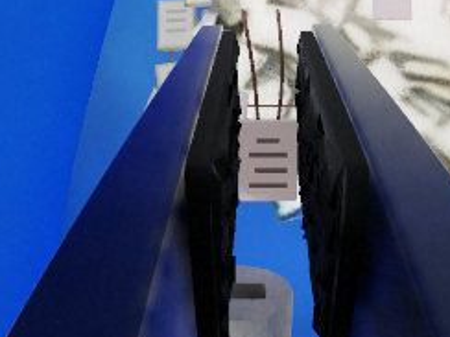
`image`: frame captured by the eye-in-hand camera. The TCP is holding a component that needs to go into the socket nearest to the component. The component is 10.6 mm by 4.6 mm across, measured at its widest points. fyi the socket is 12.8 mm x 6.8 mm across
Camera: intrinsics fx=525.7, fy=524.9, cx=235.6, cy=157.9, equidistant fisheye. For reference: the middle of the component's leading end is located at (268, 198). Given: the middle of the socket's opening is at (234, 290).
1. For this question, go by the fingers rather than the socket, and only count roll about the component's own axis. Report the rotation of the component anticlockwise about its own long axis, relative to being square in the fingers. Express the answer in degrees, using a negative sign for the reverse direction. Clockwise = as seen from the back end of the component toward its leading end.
-1.7

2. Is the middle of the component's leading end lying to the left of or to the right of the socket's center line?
Right

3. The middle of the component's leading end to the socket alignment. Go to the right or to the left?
Left

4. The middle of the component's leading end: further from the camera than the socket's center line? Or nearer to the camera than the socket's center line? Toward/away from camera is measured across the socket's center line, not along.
Nearer

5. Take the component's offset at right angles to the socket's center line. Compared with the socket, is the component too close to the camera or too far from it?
Too close

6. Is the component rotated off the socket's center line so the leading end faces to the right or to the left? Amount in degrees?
Right, 0.2°
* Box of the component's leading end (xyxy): [238, 194, 297, 202]
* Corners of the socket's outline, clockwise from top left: (204, 282), (265, 283), (265, 299), (201, 298)
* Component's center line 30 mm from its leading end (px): (267, 33)
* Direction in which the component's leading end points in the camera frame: [0.02, 0.97, 0.23]
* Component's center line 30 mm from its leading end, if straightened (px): (268, 33)
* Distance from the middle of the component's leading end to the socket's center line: 7.2 mm
